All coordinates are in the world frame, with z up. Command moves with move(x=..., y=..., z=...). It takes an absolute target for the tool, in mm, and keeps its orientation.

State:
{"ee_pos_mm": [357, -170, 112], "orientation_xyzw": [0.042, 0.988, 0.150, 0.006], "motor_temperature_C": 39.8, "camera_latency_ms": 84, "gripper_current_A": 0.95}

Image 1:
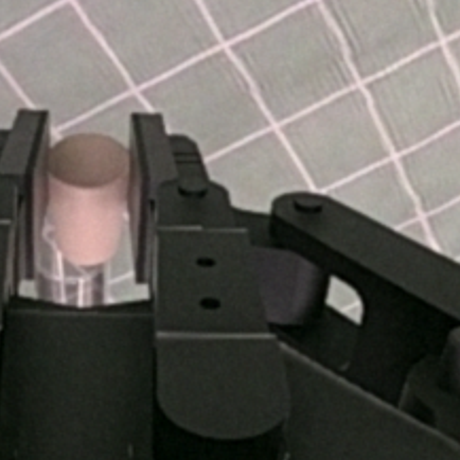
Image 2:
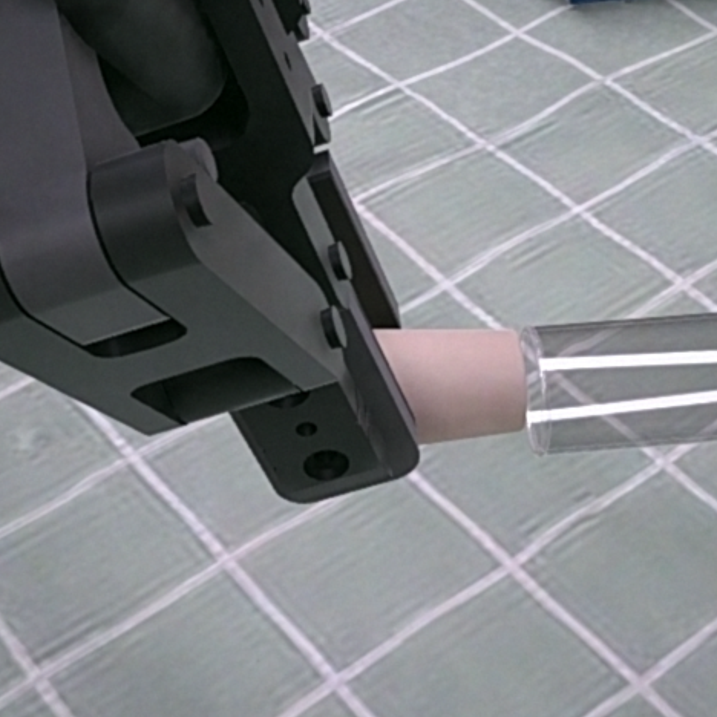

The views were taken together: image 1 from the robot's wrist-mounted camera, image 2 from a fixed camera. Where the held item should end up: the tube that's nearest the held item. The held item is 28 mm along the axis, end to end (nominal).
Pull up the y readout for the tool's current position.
-170 mm

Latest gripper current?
0.95 A
